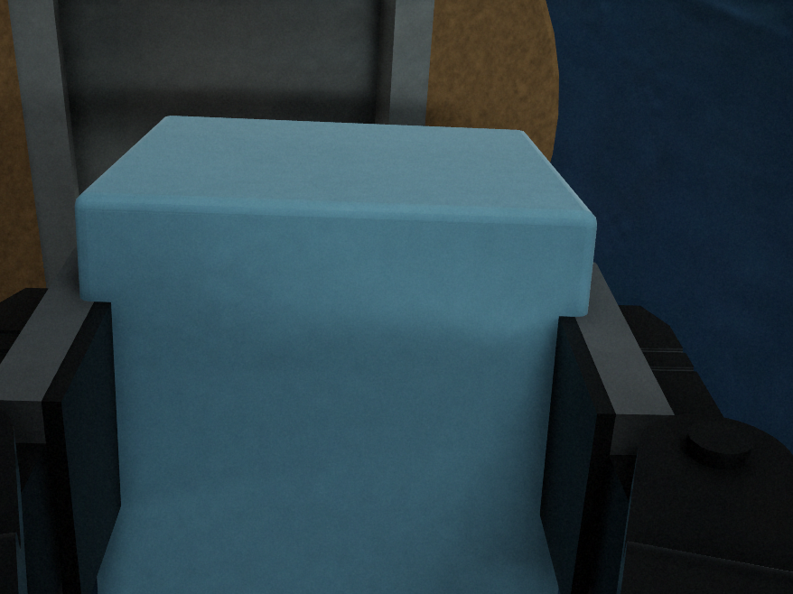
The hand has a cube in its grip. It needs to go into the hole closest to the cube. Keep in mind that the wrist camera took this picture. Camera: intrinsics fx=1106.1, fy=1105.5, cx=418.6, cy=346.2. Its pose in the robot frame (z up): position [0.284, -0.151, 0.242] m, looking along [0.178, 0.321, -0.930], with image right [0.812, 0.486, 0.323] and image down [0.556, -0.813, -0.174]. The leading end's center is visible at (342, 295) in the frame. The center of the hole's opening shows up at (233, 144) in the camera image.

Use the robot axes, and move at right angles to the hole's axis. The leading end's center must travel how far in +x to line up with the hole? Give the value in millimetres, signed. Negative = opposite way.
-14.3
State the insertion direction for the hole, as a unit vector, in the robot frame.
[-0.35, 0.59, -0.73]
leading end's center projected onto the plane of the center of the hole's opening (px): (308, 194)
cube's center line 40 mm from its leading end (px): (336, 405)
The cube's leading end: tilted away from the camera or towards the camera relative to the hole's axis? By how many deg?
away, 16°
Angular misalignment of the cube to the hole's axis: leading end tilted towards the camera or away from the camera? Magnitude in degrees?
away, 16°
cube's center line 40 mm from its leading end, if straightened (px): (401, 473)
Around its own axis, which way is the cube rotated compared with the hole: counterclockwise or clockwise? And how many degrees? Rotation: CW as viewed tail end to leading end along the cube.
clockwise, 1°
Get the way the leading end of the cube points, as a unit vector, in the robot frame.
[-0.07, 0.56, -0.83]
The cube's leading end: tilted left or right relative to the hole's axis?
right
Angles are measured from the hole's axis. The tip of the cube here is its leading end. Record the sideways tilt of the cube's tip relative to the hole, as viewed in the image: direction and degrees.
Right, 7°
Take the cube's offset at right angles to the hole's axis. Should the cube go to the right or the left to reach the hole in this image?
The left
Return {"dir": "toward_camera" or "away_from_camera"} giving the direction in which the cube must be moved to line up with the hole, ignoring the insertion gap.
{"dir": "toward_camera"}
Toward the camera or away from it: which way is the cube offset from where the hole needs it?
Away
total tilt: 17°
